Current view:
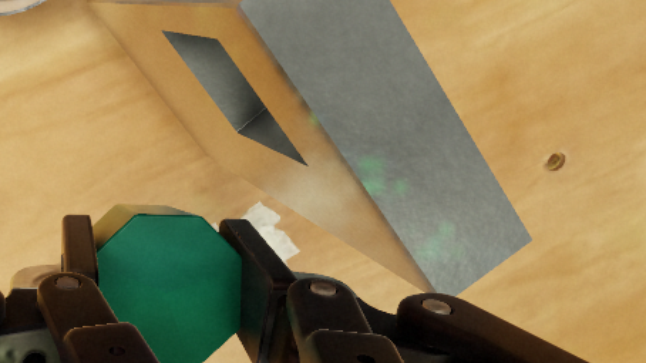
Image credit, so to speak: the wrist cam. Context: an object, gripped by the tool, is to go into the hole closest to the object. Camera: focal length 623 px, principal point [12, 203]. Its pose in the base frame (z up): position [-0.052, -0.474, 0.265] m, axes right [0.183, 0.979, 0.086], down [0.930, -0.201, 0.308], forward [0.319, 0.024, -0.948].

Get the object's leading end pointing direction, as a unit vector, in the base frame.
[-0.54, 0.84, -0.09]

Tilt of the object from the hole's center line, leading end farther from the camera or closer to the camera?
Farther

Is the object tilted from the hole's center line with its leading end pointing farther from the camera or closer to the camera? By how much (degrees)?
Farther, 3 degrees

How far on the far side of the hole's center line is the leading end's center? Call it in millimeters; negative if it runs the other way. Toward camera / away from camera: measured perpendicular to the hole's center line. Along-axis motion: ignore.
-3.7

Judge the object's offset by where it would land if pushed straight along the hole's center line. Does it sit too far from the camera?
No.

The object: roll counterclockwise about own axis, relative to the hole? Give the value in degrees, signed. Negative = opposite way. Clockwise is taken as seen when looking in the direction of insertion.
16

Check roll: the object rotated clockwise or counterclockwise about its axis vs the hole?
Counterclockwise

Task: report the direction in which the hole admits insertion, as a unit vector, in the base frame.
[-0.51, 0.86, 0.00]

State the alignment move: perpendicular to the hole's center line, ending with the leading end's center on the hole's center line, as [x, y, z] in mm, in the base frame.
[-17.3, -10.1, -13.8]

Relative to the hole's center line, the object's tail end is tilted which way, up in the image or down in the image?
Down

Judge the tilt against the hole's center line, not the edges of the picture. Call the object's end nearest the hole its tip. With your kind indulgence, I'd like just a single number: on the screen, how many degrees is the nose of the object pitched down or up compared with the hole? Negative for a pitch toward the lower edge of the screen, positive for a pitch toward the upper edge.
+4°

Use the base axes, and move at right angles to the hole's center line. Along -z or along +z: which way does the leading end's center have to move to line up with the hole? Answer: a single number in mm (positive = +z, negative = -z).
-13.8

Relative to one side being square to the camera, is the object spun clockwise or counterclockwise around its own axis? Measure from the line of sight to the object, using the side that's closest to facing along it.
Clockwise

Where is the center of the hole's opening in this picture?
[228, 92]

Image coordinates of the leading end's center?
[203, 230]

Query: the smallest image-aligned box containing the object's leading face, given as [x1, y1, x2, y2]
[164, 201, 252, 267]

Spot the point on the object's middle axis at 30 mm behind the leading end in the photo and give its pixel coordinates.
[121, 307]

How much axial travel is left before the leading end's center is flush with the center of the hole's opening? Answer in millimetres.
29.4 mm

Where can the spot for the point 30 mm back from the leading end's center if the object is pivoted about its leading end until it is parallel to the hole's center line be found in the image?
[116, 300]

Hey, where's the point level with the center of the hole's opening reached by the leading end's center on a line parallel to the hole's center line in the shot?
[293, 158]
